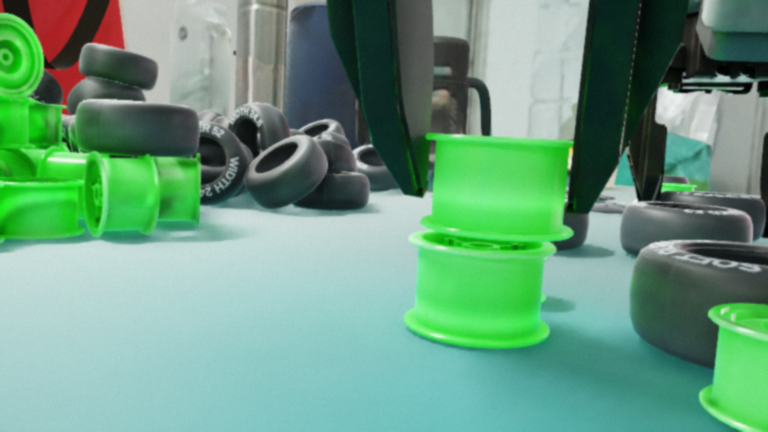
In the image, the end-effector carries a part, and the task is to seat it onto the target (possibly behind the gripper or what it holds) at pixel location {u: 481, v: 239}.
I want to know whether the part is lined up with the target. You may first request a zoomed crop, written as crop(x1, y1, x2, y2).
crop(330, 60, 690, 420)
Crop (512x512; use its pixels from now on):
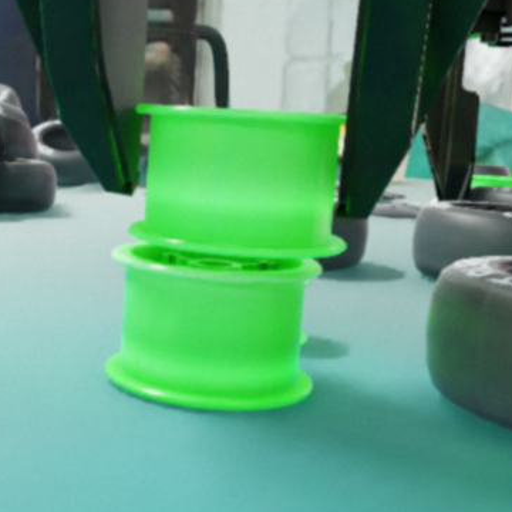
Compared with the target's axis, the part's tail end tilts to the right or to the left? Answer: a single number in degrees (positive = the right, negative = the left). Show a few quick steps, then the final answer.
Lower end at [234, 240]
20 mm back along its center line: [244, 113]
If it were straight, that would be at [243, 113]
The difference has a component of 0.7 px to the right
At about 6.5 px/mm, that's 0.7 / 6.5 = 0.1 mm
Its tail end leans asin(0.1 / 20) = 0° that way
So: 0
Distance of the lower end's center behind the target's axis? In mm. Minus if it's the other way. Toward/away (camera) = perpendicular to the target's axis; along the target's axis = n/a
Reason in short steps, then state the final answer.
Lower end at [234, 240], target at [215, 255]
Gap along the axis ≈ 3.1 mm
Pushed straight on, it lands at [233, 260]
Its miss has a component of 3.1 px toward the viewer
Scale that way ≈ 0.88 px/mm
Offset = 3.1 / 0.88 = 3.5 mm
So: -3.5
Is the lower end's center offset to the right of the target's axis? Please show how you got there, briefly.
Lower end at [234, 240], target at [215, 255]
Gap along the axis ≈ 3.1 mm
Pushed straight on, it lands at [233, 260]
Its miss has a component of 18.4 px to the right
Scale that way ≈ 6.28 px/mm
Offset = 18.4 / 6.28 = 2.9 mm
So: Yes
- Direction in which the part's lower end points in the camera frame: [-0.05, 0.99, 0.13]
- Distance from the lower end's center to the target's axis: 4.6 mm
